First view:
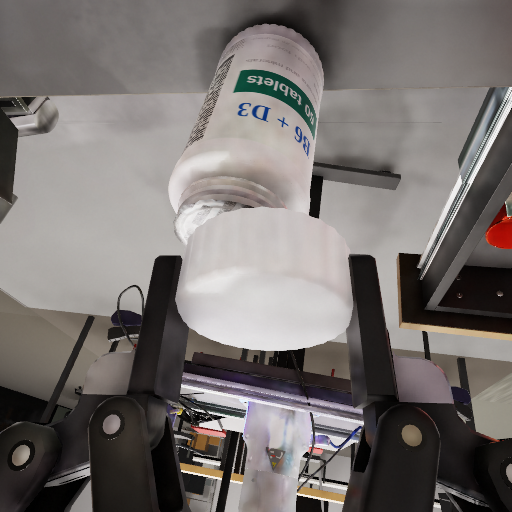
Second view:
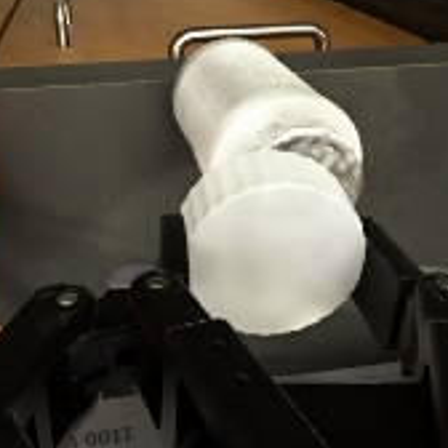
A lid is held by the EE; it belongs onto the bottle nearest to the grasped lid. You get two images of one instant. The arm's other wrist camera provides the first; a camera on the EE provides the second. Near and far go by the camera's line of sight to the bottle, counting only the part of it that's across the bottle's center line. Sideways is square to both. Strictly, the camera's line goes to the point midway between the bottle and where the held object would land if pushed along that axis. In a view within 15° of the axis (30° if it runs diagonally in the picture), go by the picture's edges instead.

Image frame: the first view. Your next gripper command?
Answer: Swing the lid's tail end 6° left and 3° to the far side, pivoting on its leading end. Move the lid 13.7 mm left and 9.1 mm to the far side. Then push it straight on.
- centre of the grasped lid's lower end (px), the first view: (266, 263)
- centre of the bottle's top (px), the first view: (229, 240)
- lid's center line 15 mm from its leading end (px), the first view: (264, 305)
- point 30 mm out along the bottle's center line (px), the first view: (209, 318)
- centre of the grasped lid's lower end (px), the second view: (262, 228)
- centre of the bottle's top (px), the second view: (301, 190)
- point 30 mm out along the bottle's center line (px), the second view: (339, 240)
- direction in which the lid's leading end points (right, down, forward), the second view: [-0.05, -0.51, 0.86]
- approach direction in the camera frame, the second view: [-0.16, -0.48, 0.86]
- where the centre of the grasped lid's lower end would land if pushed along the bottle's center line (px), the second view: (252, 209)
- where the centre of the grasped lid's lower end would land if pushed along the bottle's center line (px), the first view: (272, 233)
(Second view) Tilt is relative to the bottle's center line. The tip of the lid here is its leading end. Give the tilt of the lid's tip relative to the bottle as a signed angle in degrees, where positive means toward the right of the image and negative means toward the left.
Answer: +6°
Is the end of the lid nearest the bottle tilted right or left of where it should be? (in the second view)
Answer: right
